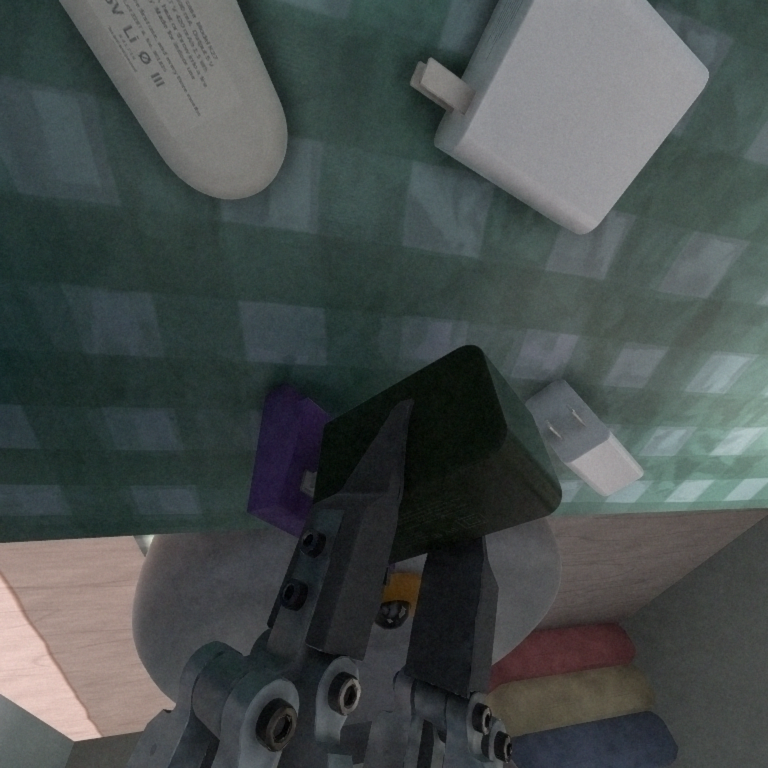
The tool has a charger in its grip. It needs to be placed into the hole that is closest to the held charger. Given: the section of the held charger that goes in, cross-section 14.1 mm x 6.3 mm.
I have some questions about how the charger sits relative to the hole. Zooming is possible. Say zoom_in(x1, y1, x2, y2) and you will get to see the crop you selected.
zoom_in(250, 370, 440, 560)
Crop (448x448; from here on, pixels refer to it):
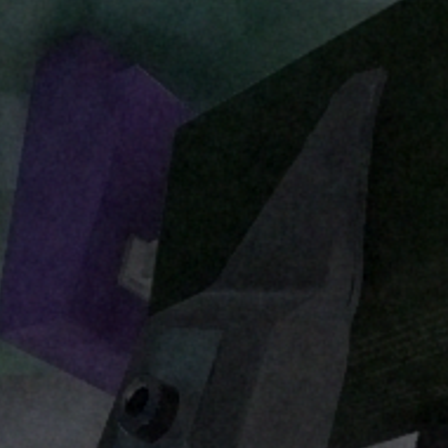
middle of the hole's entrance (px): (160, 280)
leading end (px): (173, 278)
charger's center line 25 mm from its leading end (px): (289, 224)
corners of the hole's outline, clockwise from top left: (134, 237), (195, 278), (186, 321), (122, 282)
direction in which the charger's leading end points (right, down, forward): [-0.78, 0.45, 0.43]
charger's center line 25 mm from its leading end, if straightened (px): (296, 246)
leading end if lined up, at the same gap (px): (179, 275)
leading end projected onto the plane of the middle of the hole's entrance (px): (154, 283)

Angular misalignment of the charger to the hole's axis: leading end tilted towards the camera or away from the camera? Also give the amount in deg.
0°

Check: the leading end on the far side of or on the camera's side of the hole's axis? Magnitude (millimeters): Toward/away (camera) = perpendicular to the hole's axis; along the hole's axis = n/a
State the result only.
1.7 mm to the camera's side

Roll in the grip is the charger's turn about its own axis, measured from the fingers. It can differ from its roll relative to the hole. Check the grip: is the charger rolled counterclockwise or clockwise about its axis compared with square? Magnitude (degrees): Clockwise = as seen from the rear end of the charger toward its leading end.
1° counterclockwise

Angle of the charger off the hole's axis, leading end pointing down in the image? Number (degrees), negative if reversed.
8

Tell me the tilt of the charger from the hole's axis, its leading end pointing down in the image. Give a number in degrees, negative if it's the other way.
8
